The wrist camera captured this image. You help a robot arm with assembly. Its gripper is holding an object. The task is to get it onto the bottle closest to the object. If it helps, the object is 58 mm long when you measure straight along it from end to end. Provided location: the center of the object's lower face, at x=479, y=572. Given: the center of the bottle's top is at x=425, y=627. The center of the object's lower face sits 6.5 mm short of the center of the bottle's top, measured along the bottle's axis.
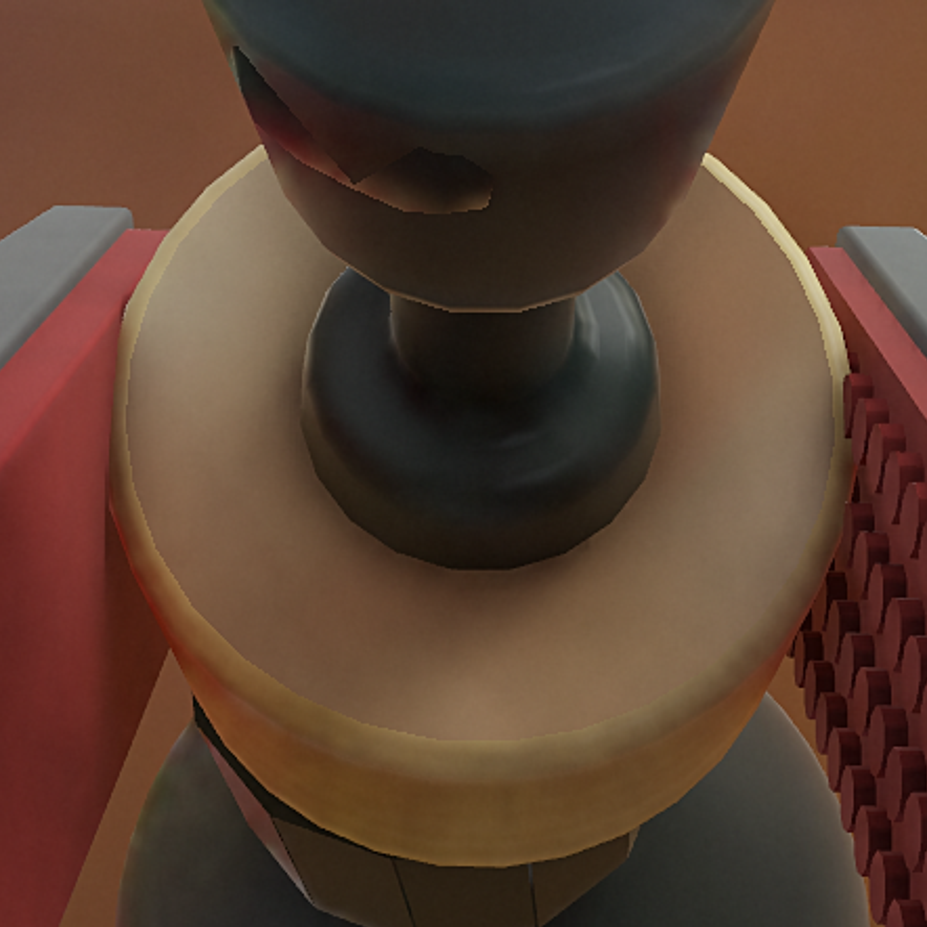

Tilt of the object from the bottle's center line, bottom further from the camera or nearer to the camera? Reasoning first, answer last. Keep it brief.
If it were straight, the object would be seen about 30° from end-on
It's seen about 22° from end-on
Its back end leans 30 - 22 = 8° nearer to the camera, so its bottom points further from the camera
Answer: further
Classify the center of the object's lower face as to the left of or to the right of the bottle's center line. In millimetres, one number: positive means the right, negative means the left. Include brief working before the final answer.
Bottom at x=479, y=572, bottle at x=425, y=627
Gap along the axis ≈ 6.5 mm
Pushed straight on, it lands at x=485, y=622
Its miss has a component of 60.2 px to the right
Scale that way ≈ 15.55 px/mm
Offset = 60.2 / 15.55 = 3.9 mm
Answer: 3.9
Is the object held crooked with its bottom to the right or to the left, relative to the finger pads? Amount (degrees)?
0°
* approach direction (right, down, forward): [0.06, 0.37, 0.93]
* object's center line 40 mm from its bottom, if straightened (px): x=411, y=72
